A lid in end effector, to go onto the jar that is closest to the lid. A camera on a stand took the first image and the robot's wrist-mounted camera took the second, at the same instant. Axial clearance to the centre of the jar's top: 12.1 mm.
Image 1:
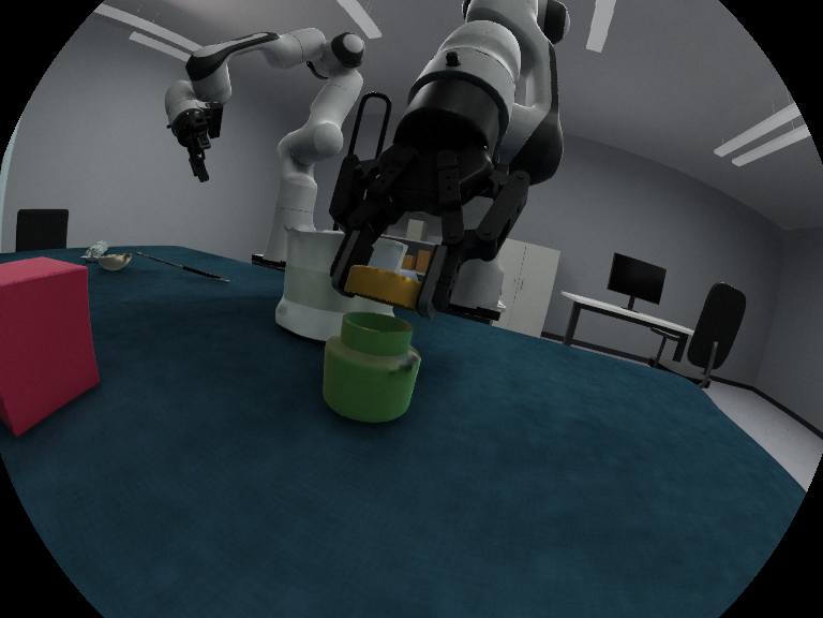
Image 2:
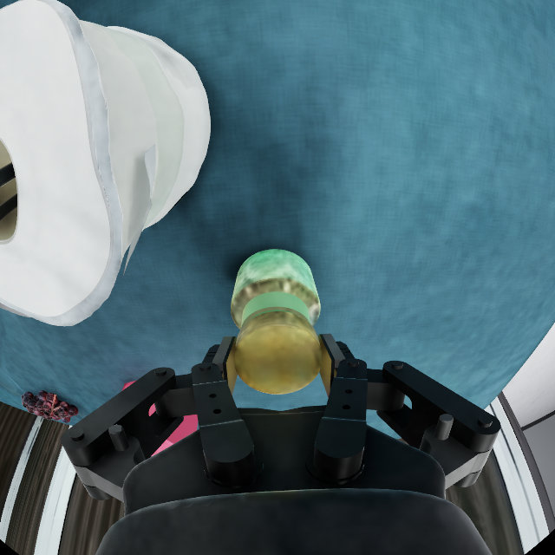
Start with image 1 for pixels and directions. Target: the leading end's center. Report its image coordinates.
(382, 301)

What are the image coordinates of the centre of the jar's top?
(378, 321)

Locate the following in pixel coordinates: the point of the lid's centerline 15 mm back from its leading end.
(389, 277)

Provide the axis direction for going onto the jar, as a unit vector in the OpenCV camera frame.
[-0.18, 0.96, 0.20]

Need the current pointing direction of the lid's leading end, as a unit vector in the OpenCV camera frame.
[-0.26, 0.96, -0.05]

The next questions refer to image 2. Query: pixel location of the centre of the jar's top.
(276, 332)

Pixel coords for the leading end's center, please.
(277, 347)

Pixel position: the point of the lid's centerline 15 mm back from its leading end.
(278, 363)

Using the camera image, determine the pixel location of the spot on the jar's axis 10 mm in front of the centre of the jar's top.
(276, 345)

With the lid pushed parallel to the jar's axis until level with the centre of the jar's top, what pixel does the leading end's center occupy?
(277, 331)

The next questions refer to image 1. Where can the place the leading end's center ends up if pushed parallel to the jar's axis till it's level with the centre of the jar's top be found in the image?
(379, 321)

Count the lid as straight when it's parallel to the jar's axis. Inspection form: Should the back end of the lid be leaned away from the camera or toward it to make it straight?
The back end should be leaned 14° toward the camera.

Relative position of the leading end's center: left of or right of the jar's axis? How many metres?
right, 0.001 m

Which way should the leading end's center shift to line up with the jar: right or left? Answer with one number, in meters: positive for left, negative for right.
0.001

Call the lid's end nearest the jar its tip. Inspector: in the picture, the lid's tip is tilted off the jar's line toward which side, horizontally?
Left

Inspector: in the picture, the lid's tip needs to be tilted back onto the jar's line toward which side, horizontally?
Right

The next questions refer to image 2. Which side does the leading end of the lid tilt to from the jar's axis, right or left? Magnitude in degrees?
0°
